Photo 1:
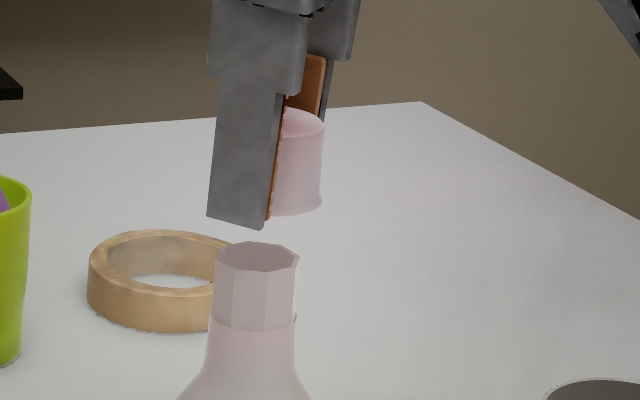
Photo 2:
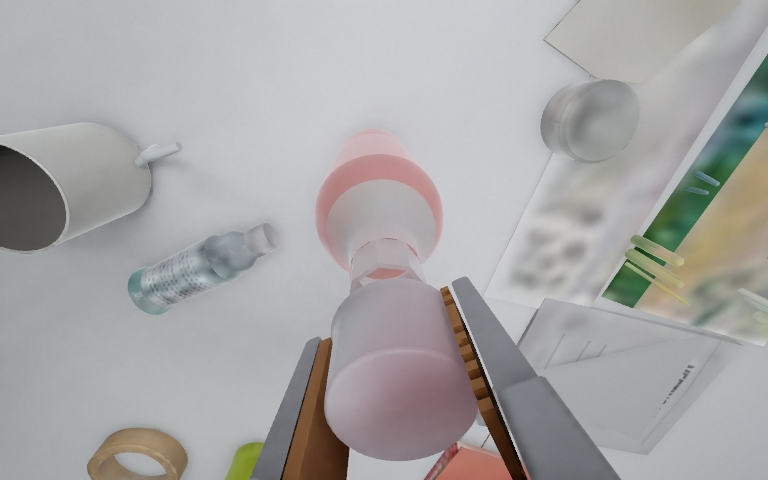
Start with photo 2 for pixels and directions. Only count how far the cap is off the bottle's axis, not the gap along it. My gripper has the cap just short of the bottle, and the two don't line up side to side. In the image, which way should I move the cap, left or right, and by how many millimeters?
Left, 0.9 mm
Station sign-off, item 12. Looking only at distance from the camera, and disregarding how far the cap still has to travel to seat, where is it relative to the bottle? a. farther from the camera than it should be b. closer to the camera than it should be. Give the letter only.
b
